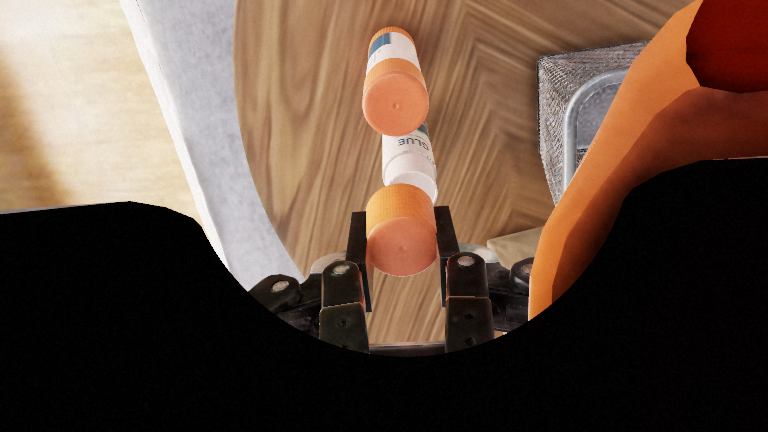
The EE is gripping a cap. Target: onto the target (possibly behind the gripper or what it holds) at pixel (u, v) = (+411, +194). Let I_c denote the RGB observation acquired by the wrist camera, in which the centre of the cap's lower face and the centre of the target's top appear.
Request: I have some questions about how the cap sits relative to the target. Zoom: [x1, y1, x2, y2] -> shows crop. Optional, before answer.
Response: [300, 110, 470, 280]
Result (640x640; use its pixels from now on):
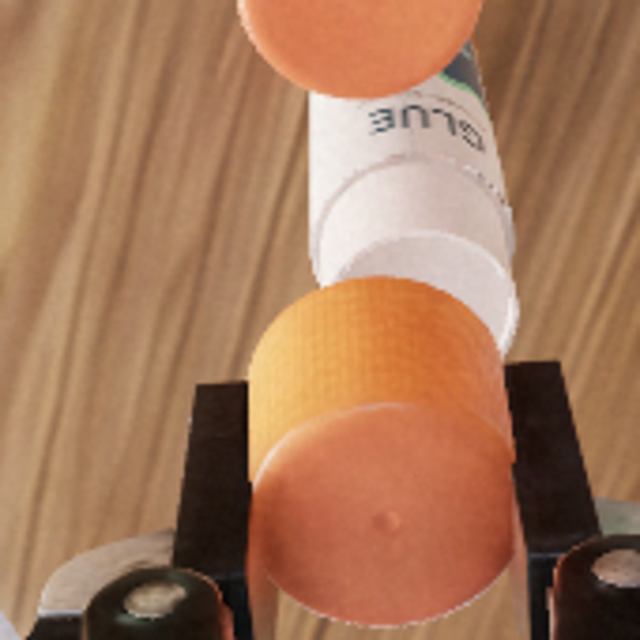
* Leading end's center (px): x=376, y=389
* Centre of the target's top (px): x=420, y=318
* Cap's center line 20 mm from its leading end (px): x=384, y=495
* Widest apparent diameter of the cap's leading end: 259 px
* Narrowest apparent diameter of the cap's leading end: 220 px
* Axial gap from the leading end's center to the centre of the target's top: 28.3 mm
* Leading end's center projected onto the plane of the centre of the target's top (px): x=369, y=269

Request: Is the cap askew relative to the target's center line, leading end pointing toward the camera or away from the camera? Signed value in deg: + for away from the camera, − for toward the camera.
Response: -1

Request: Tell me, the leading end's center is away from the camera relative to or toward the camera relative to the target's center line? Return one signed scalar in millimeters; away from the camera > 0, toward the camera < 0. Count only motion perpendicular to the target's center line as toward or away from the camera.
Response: -7.3

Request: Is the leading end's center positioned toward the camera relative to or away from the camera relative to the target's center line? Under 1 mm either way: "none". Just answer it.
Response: Toward
